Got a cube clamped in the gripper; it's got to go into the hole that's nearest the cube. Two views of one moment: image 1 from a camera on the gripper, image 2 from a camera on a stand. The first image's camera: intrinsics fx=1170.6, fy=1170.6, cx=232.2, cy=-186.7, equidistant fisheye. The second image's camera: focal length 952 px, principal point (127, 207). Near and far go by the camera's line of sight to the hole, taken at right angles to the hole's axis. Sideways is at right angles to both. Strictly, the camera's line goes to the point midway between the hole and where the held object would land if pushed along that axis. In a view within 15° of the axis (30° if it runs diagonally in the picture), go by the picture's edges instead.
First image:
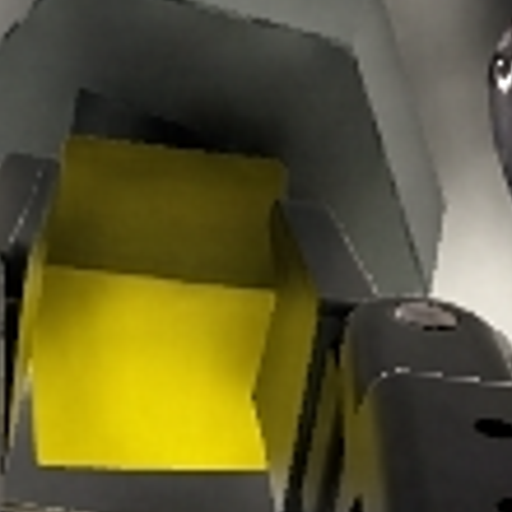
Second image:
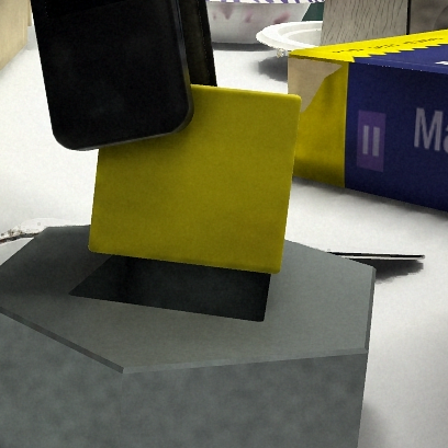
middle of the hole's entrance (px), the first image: (159, 221)
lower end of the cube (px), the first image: (173, 241)
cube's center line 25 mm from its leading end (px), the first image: (155, 360)
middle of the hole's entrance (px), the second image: (181, 278)
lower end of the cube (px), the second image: (186, 252)
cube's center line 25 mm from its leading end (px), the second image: (202, 110)
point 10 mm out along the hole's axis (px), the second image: (184, 223)
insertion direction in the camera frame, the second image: [-0.03, 0.96, 0.29]
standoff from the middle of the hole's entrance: 3.7 mm
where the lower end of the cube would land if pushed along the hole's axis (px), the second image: (185, 272)
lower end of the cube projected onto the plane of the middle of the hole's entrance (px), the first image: (181, 228)
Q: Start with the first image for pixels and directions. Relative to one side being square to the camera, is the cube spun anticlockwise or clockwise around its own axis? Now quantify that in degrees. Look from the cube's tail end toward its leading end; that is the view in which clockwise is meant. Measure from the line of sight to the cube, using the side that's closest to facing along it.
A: anticlockwise, 6 deg
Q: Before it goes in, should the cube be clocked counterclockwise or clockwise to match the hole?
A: clockwise
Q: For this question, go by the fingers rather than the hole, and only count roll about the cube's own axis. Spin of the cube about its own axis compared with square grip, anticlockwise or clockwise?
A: anticlockwise
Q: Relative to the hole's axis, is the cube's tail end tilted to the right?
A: yes
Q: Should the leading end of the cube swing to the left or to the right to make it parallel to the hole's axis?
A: right
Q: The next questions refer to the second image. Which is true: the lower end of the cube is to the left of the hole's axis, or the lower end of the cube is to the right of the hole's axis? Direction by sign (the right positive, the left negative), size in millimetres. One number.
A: 0.6
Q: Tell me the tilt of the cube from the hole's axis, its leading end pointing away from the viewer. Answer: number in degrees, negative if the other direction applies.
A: -12
